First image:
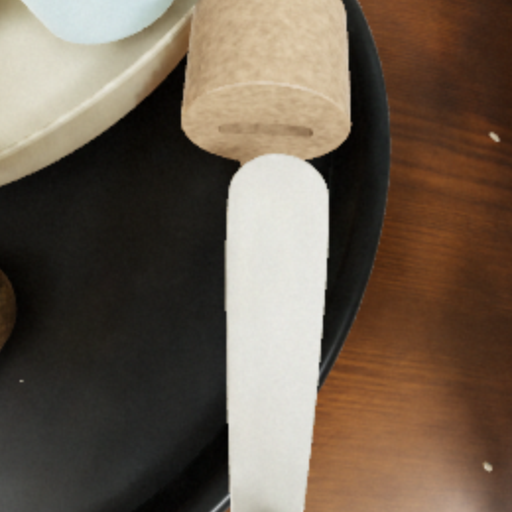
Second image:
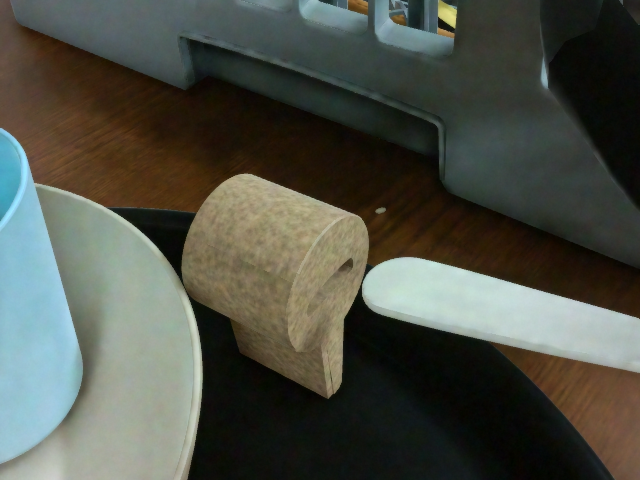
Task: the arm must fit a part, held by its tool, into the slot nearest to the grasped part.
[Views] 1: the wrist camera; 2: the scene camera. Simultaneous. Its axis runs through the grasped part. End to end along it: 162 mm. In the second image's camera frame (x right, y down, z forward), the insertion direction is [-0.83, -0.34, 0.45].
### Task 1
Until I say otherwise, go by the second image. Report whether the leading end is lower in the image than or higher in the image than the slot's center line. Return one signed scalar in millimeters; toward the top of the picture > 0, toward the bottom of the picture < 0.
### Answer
+6.6
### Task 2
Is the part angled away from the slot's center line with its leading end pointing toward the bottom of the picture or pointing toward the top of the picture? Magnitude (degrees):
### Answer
6° down
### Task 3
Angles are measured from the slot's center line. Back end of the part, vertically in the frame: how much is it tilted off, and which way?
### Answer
6°, up
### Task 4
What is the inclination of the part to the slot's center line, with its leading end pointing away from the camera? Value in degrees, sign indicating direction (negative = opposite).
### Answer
+8
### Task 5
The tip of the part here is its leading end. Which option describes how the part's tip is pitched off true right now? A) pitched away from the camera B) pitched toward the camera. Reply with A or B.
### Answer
A
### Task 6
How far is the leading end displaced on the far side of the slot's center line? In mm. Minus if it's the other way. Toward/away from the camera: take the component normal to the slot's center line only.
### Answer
-2.5
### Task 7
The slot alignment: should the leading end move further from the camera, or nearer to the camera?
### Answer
further
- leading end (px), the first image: (280, 155)
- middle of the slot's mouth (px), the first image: (265, 129)
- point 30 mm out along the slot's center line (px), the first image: (261, 241)
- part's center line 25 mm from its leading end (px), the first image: (276, 250)
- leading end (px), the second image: (368, 275)
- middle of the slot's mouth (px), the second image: (330, 284)
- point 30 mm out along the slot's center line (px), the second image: (424, 326)
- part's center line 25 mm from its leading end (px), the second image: (450, 298)
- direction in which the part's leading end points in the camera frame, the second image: [-0.80, -0.21, 0.56]
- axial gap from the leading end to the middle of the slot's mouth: 10.5 mm
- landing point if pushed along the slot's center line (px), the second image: (336, 261)
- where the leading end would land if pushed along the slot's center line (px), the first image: (281, 117)
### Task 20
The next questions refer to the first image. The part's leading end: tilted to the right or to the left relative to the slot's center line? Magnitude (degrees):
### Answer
1° right
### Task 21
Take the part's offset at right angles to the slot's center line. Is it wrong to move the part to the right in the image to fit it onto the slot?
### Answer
Yes
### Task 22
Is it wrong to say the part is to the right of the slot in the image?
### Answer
No
